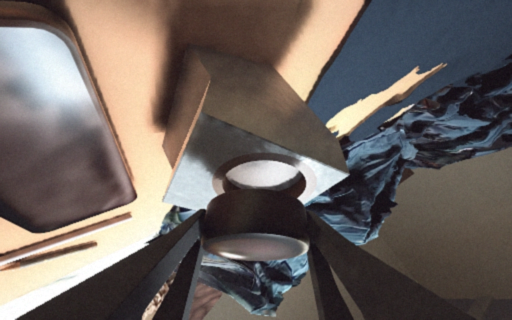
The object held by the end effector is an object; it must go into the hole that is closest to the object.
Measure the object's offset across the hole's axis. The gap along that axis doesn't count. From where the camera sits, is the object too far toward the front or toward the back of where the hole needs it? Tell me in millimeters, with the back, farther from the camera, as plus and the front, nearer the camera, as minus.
-9.2 mm

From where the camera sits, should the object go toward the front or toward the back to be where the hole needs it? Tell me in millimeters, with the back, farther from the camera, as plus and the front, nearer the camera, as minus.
+9.2 mm

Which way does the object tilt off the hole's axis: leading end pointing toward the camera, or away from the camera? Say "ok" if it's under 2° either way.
toward

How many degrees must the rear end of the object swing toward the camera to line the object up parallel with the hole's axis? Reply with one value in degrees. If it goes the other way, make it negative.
3

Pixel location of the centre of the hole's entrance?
[264, 187]

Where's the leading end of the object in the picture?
[256, 211]

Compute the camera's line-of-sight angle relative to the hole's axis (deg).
57°

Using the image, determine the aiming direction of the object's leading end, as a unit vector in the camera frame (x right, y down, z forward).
[0.02, -0.80, 0.60]

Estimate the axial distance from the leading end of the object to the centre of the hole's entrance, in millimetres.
22.0 mm

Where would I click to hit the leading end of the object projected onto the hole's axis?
[264, 218]

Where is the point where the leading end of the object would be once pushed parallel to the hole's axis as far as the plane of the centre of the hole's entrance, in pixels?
[256, 179]
